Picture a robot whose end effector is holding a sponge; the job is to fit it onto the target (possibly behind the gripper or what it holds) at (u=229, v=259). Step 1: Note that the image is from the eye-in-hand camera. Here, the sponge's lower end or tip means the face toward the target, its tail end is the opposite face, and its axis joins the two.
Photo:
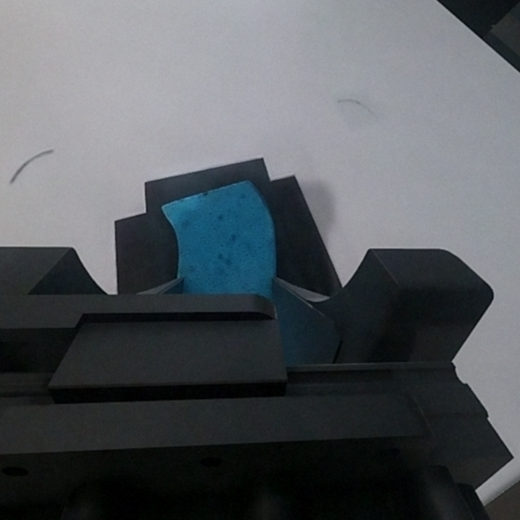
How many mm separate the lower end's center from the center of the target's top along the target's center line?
Can't tell exactly when looking along the axis: probably 0 to 17 mm. A look from the side would settle it.
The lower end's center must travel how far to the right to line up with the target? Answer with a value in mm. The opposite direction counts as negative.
1.7
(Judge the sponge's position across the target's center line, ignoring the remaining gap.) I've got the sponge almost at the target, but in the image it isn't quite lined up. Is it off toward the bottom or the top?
bottom
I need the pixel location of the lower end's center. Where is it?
(226, 274)
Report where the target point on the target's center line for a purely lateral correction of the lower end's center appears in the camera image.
(229, 258)
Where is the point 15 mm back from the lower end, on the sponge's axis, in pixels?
(227, 271)
